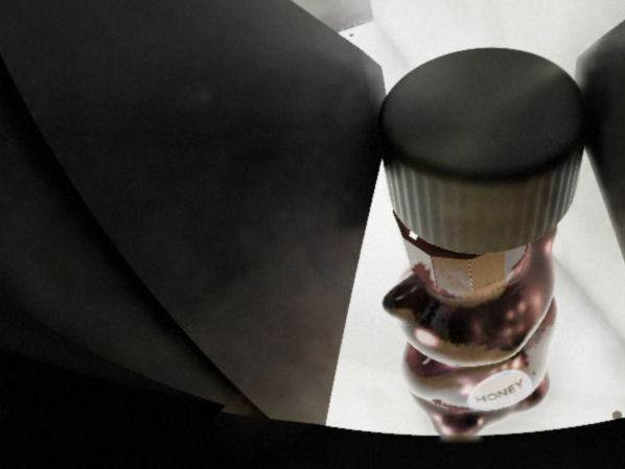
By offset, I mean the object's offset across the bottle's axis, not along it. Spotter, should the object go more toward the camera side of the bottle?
No
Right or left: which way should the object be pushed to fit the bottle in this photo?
It should be pushed to the left.
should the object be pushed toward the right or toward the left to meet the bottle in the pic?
toward the left
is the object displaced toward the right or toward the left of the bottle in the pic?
toward the right
